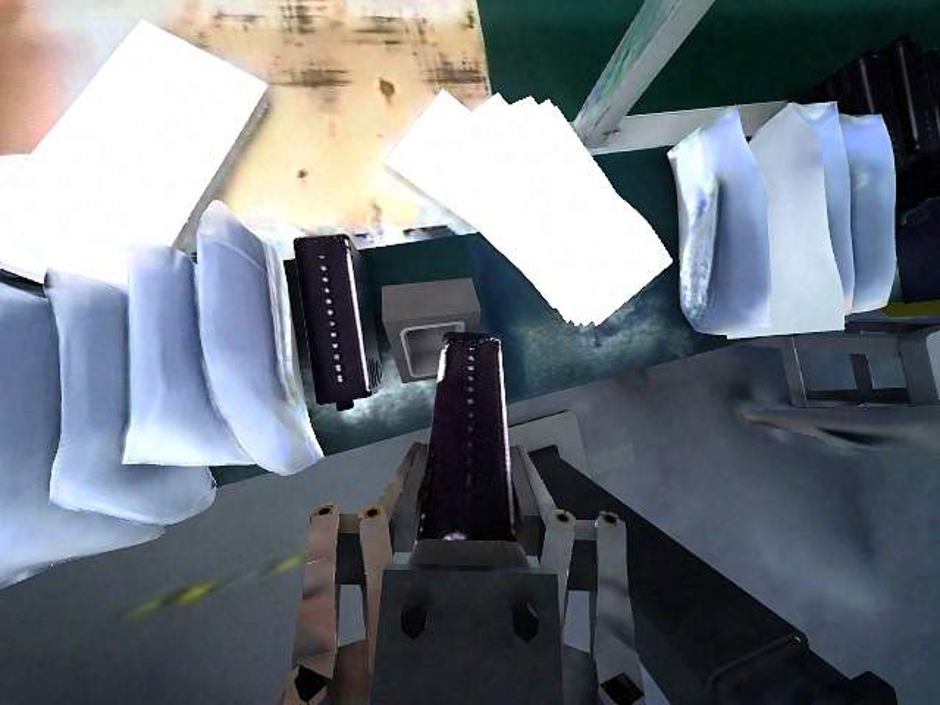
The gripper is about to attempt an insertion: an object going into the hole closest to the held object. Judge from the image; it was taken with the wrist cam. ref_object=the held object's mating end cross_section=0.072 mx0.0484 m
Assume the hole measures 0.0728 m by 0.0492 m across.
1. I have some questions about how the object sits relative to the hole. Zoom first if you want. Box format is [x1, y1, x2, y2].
[300, 290, 630, 620]
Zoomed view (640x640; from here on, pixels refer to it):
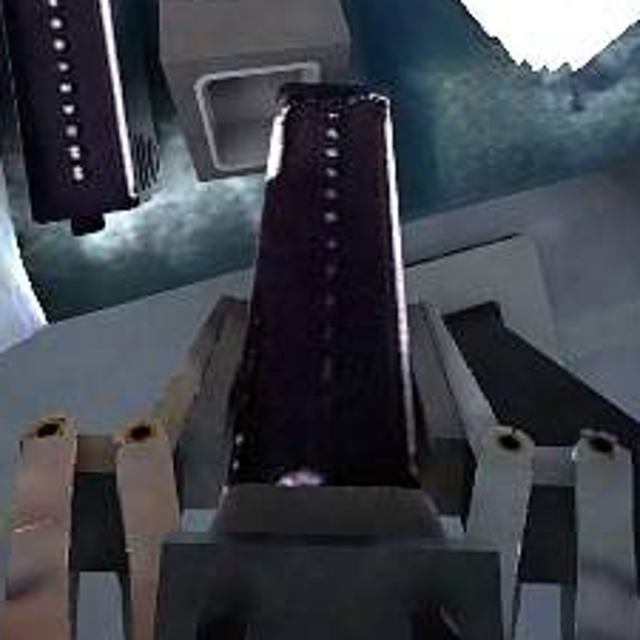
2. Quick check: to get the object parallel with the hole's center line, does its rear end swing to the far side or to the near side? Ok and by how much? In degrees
far side, 11°
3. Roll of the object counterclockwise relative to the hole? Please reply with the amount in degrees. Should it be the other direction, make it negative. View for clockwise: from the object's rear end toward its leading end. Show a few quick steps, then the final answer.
Across its leading end, its midline runs from (281, 135) to (379, 139)
Matched to the hole, that would run from (281, 135) to (379, 139)
So it's rolled about 0°
Answer: 0
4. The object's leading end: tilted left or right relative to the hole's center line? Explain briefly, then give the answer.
Leading end at (330, 137)
50 mm back along its center line: (328, 225)
If it were straight, that would be at (353, 233)
The difference has a component of 24.3 px left
At about 2.37 px/mm, that's 24.3 / 2.37 = 10.3 mm
Its rear end leans asin(10.3 / 50) = 12° that way, so its leading end points right
Answer: right
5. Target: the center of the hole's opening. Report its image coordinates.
(262, 122)
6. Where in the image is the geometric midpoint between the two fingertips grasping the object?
(325, 323)
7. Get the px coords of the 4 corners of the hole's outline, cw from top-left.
(199, 81), (314, 66), (311, 154), (219, 168)
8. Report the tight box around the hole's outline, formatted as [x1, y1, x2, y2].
[199, 66, 314, 168]
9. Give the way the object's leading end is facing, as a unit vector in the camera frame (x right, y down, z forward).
[0.02, -0.71, 0.71]
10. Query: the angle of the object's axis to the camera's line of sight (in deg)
47°
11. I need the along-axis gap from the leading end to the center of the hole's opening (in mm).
12.9 mm
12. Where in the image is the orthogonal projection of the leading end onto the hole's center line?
(265, 144)
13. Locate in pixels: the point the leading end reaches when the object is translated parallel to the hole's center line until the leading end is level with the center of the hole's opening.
(325, 115)
